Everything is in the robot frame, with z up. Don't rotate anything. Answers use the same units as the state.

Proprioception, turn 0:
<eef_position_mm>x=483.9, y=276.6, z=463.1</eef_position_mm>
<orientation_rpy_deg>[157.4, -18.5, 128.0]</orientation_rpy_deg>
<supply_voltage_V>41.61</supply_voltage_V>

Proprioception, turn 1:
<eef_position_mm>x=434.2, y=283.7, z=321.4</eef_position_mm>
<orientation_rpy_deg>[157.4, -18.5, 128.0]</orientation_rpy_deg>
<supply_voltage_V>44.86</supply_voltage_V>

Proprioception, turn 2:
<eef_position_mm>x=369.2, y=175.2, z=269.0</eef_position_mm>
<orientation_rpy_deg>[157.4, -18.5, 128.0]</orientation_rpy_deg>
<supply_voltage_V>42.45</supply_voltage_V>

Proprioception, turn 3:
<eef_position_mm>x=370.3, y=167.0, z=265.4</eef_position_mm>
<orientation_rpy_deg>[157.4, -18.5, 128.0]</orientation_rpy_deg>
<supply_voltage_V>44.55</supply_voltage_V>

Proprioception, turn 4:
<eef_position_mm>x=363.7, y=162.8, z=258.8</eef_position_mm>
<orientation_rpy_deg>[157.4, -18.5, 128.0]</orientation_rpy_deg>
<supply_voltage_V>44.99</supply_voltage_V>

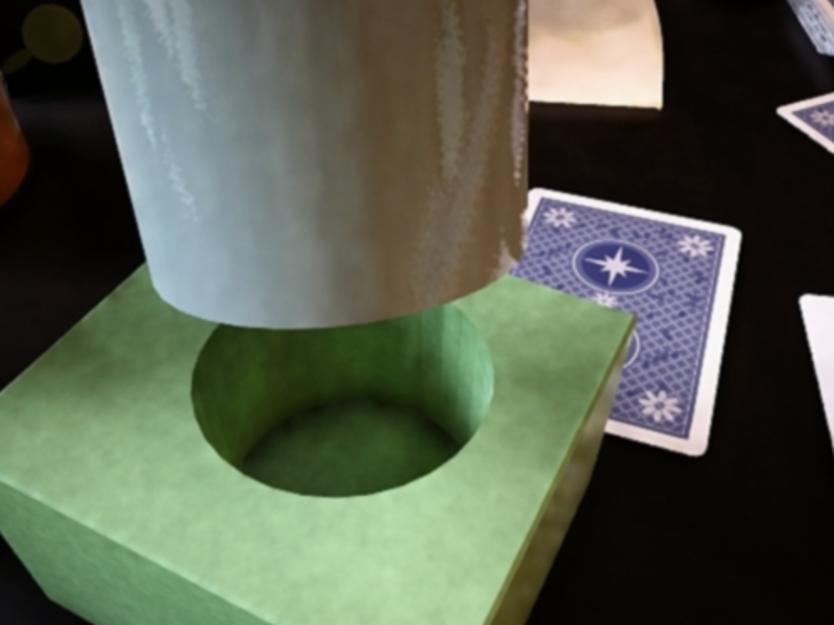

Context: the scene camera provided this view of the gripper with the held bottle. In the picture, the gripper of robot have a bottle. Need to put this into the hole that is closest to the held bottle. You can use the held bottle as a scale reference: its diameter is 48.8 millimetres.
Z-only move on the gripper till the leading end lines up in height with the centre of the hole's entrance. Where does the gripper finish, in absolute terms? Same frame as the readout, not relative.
x=363.7, y=162.8, z=227.5
